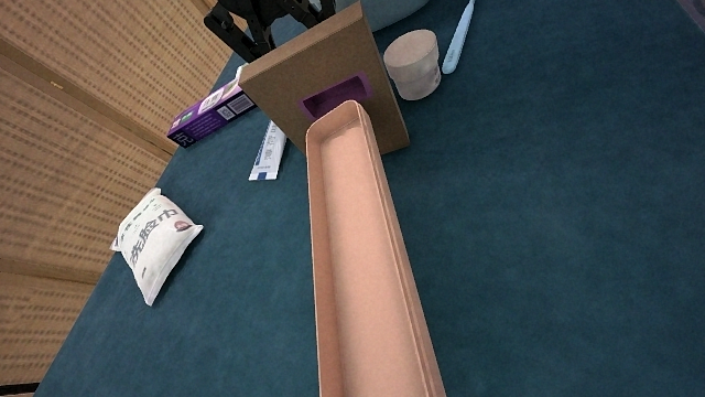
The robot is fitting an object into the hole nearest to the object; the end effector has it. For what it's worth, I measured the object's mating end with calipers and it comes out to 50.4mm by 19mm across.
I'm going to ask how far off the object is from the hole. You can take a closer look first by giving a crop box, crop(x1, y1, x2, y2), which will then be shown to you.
crop(190, 20, 520, 350)
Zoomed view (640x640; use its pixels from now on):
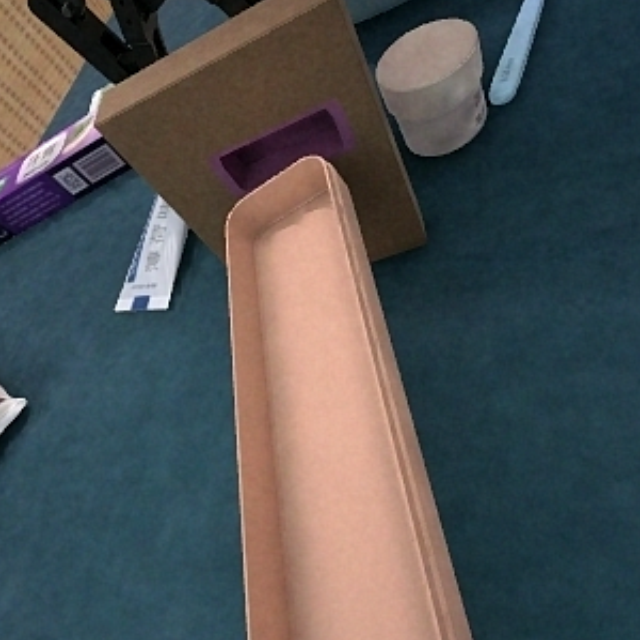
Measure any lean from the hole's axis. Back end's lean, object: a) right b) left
a
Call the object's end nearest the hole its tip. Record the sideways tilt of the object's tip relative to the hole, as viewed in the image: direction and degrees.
Left, 5°
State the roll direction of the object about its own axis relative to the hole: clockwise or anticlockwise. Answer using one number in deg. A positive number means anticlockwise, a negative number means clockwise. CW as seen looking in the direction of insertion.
8
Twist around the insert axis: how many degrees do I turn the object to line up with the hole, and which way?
8°, clockwise
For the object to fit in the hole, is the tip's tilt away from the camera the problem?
Yes
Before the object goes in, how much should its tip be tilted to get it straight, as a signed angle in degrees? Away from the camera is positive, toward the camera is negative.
-2°
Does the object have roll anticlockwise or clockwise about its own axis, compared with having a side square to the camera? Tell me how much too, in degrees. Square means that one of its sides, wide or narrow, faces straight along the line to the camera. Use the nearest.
29 deg anticlockwise
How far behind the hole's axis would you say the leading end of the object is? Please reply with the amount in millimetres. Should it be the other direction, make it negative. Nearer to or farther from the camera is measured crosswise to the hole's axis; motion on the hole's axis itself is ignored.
4
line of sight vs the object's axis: 39 deg
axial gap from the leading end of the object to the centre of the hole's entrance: 19 mm
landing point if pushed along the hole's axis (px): [283, 162]
